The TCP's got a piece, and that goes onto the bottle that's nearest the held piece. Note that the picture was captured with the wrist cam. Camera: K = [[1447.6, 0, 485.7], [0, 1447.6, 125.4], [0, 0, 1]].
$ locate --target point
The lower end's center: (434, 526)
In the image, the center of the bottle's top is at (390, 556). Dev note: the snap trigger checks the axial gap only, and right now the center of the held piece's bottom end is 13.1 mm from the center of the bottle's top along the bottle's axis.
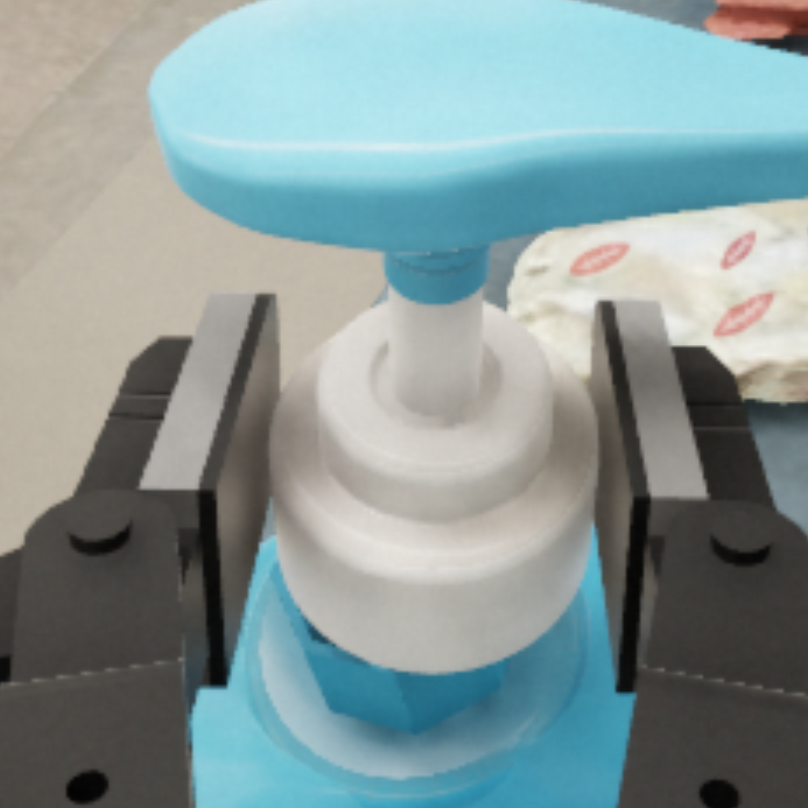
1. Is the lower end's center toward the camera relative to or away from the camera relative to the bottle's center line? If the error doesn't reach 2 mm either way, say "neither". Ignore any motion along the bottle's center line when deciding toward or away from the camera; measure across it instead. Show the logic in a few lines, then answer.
Lower end at (434, 526), bottle at (390, 556)
Gap along the axis ≈ 13.1 mm
Pushed straight on, it lands at (450, 585)
Its miss has a component of 47.1 px toward the camera
Scale that way ≈ 7.29 px/mm
Offset = 47.1 / 7.29 = 6.5 mm
So: Toward
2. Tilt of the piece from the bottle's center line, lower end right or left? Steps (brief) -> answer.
Lower end at (434, 526)
50 mm back along its center line: (436, 213)
If it were straight, that would be at (351, 224)
The difference has a component of 84.5 px right
At about 11.06 px/mm, that's 84.5 / 11.06 = 7.6 mm
Its rear end leans asin(7.6 / 50) = 9° that way, so its lower end points left
So: Left
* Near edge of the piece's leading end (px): (478, 668)
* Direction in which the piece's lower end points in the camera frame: [-0.03, 0.75, 0.66]
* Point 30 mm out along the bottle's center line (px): (343, 409)
